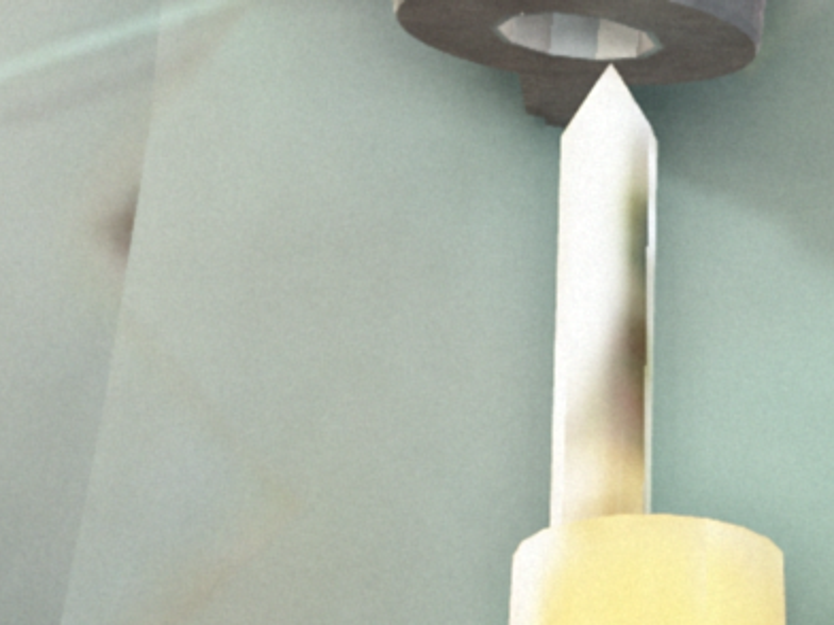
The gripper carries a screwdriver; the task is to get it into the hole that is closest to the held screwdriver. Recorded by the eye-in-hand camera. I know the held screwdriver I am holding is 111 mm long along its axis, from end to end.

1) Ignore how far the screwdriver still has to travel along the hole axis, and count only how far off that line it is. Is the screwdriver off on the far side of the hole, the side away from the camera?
No
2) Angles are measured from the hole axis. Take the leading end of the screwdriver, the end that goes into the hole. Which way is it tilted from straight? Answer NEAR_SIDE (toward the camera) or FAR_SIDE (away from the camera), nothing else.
FAR_SIDE
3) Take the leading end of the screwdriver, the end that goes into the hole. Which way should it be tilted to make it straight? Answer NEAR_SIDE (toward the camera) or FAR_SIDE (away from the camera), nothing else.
NEAR_SIDE
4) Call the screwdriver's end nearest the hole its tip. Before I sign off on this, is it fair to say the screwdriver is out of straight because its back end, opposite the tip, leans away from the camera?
No
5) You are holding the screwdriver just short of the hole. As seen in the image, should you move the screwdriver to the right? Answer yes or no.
No
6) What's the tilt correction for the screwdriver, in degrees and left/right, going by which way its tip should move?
4° right
